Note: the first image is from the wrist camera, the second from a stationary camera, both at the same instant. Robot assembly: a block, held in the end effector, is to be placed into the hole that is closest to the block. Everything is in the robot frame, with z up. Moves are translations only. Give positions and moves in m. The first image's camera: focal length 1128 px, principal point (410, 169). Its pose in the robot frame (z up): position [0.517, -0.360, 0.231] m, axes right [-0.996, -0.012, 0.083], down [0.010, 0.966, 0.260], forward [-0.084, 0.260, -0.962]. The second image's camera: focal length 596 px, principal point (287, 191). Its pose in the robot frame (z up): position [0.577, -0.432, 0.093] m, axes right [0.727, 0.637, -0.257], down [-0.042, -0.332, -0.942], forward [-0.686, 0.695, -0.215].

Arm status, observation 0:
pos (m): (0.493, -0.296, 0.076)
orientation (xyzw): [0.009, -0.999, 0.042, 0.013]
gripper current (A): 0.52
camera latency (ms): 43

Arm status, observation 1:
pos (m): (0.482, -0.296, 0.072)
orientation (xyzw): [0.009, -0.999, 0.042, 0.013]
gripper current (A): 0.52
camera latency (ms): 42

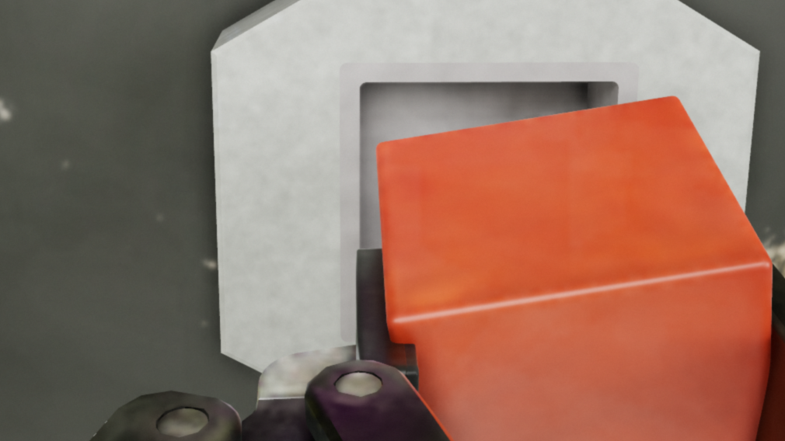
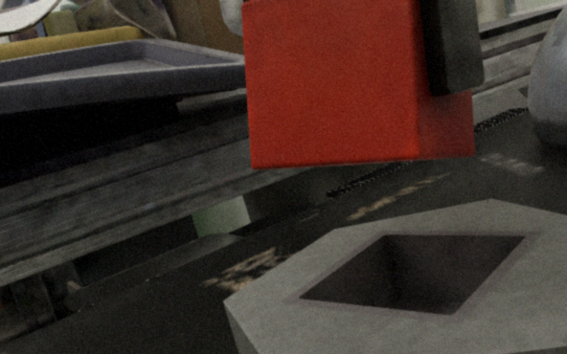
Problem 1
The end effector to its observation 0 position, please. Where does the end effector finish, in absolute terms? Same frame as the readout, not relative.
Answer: (0.493, -0.296, 0.076)

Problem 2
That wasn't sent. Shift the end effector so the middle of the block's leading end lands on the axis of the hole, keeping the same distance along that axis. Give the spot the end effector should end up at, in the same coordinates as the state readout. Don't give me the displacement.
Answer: (0.486, -0.292, 0.072)

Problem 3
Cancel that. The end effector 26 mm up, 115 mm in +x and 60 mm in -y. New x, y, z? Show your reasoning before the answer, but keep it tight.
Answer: Now at (0.482, -0.296, 0.072)
Move by (0.115, -0.060, 0.026)
x: 0.482 + 0.115 = 0.597
y: -0.296 - 0.060 = -0.356
z: 0.072 + 0.026 = 0.098
Answer: (0.597, -0.356, 0.098)
